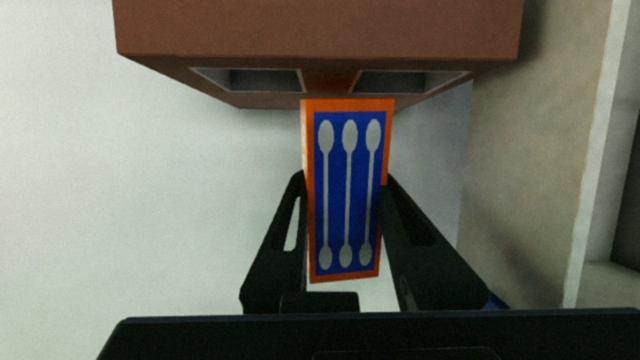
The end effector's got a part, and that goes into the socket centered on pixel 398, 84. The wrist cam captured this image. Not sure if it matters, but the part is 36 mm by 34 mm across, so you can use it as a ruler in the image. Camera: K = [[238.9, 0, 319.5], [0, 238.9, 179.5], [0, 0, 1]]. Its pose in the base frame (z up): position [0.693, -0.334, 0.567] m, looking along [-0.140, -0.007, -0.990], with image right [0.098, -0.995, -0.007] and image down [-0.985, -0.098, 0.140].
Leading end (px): (341, 98)
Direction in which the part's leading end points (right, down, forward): [0.00, -0.95, -0.31]
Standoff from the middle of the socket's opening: 6 mm
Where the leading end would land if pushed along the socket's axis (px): (341, 84)
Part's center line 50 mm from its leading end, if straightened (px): (338, 204)

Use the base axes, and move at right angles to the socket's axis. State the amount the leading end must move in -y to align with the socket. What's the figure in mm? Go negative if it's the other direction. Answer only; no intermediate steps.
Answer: 25

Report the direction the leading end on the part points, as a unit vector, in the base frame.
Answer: [0.98, 0.10, 0.18]

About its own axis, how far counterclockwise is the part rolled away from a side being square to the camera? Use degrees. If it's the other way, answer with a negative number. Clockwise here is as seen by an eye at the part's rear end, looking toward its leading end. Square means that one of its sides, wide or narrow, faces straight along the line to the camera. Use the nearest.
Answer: -13

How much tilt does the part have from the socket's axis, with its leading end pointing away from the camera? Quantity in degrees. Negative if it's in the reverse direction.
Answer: -10

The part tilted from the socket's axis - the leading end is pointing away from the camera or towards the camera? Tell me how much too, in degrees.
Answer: Towards, 10°

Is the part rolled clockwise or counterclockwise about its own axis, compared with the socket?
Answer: Clockwise

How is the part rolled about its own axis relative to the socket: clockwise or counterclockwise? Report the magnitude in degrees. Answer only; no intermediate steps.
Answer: Clockwise, 8°

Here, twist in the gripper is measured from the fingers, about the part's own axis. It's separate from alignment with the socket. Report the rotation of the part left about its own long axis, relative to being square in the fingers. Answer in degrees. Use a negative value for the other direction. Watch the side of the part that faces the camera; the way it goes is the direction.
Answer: -7
